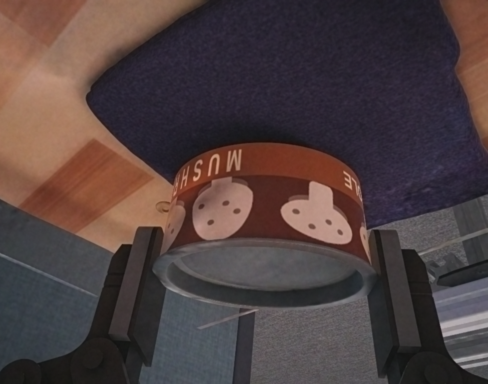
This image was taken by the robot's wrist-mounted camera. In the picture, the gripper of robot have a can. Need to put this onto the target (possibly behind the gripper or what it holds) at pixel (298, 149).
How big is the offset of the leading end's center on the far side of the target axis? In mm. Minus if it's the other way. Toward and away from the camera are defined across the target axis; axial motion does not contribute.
+12.2
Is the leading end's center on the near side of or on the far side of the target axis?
Far side
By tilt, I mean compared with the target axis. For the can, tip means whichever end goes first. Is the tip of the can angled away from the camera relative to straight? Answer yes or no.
no
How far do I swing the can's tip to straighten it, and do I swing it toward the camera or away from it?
12°, away from the camera
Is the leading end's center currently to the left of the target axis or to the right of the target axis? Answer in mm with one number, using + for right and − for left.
-10.4
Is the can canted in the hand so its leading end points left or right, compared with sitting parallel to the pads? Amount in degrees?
Right, 1°
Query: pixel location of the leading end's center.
(265, 193)
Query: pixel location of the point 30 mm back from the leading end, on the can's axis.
(262, 280)
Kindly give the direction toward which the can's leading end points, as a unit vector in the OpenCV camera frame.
[0.07, -0.88, 0.47]
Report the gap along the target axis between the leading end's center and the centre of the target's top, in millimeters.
8.7 mm
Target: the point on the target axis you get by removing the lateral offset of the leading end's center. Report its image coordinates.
(298, 169)
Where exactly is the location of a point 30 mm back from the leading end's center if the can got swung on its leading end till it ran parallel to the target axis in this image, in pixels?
(261, 272)
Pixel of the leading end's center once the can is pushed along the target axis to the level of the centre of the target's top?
(266, 174)
